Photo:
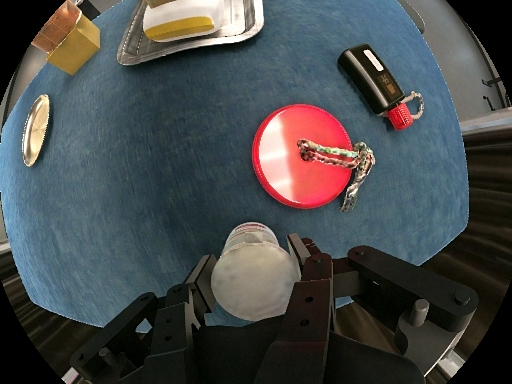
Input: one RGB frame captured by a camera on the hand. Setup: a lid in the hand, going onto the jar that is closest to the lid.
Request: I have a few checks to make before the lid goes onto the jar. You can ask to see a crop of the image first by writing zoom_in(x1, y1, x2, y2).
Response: zoom_in(180, 160, 320, 300)
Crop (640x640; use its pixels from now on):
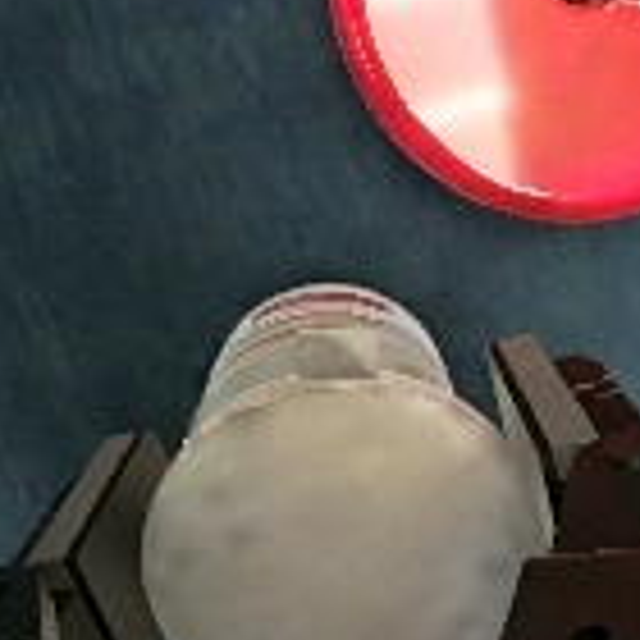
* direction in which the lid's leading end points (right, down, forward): [0.04, 0.00, 1.00]
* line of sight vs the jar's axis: 26 degrees
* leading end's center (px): [347, 547]
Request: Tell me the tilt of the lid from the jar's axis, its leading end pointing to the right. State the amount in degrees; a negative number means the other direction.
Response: 3
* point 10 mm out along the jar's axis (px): [327, 511]
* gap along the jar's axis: 24 mm
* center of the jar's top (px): [328, 483]
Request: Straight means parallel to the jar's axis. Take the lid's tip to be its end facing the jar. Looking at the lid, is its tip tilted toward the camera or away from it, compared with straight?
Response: away
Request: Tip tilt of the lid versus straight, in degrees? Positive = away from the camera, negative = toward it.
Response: +4°
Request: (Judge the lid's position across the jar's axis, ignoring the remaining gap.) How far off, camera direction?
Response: 2 mm too close to the camera.
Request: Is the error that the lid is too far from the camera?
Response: No
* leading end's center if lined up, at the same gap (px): [327, 558]
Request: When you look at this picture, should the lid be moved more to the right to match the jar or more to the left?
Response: left
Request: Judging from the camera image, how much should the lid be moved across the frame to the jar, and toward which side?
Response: 3 mm toward the left
